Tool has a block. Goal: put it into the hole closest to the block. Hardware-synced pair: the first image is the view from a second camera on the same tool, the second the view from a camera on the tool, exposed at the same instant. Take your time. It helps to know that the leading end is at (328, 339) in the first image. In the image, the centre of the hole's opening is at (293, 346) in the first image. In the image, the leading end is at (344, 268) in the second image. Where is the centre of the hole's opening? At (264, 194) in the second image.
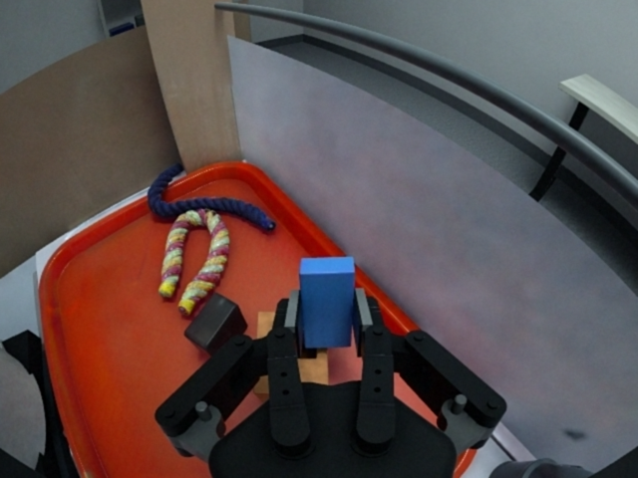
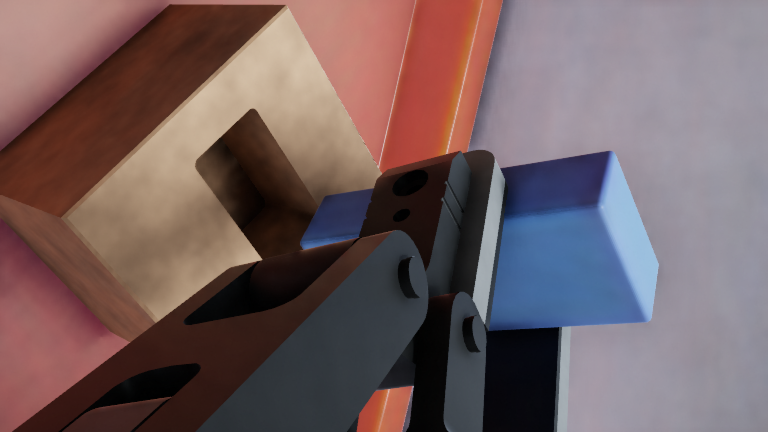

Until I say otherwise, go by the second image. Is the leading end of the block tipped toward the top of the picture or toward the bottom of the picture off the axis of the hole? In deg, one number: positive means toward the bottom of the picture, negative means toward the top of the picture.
20
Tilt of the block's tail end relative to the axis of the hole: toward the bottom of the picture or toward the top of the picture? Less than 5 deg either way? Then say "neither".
Up
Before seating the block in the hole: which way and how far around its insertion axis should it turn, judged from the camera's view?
counterclockwise 2°
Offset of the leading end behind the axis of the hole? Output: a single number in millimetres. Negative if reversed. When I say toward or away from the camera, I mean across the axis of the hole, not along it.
21.1
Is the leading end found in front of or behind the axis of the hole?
Behind
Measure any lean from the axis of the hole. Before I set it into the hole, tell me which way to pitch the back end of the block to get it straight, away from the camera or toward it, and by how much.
Toward the camera by 10°
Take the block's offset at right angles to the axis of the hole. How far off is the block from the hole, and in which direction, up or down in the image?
10.0 mm down
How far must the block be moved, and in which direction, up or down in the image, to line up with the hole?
10.0 mm up
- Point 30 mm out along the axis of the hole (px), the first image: (290, 330)
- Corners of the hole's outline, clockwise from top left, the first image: (270, 335), (316, 335), (317, 358), (269, 358)
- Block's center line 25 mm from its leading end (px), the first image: (327, 312)
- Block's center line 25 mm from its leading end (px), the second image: (450, 254)
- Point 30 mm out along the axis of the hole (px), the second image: (370, 220)
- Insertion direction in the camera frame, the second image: [-0.70, -0.17, 0.69]
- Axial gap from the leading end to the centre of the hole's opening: 5.9 mm
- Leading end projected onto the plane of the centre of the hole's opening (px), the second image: (325, 262)
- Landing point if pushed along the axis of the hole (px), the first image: (327, 342)
